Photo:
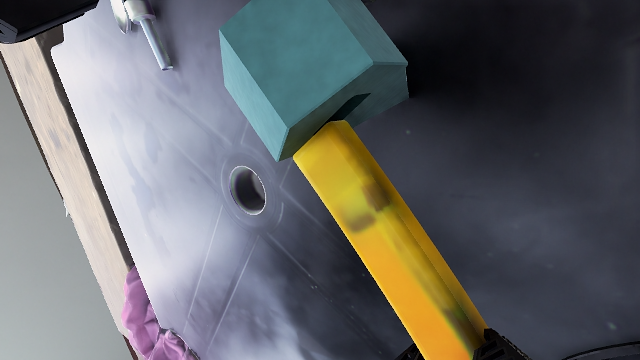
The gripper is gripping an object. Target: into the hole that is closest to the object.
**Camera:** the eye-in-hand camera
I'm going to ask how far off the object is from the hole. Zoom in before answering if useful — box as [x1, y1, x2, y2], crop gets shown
[200, 60, 490, 350]
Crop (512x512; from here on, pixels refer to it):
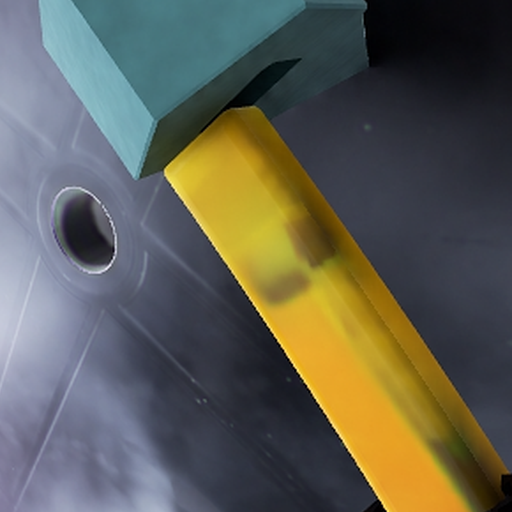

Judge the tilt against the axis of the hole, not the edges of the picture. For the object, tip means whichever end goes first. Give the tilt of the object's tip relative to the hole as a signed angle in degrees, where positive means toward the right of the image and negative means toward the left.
+2°

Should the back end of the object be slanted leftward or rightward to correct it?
It should be slanted rightward.

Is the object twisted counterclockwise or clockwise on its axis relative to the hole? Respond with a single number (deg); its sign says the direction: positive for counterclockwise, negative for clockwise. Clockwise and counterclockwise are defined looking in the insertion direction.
-7

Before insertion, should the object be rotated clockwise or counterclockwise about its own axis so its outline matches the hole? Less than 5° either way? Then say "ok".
Counterclockwise

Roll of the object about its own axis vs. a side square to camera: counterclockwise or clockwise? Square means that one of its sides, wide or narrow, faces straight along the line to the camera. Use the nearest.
Counterclockwise

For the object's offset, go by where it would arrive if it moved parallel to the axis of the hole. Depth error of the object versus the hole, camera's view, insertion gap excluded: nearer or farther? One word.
nearer

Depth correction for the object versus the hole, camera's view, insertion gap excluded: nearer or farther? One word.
farther
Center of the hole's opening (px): [247, 98]
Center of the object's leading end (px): [205, 134]
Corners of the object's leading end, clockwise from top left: [155, 167], [226, 106], [256, 102], [189, 158]
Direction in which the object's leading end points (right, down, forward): [-0.54, -0.84, 0.09]
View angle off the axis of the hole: 77°
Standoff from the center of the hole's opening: 1.7 mm
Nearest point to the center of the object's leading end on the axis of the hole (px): [252, 104]
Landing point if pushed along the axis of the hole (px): [201, 128]
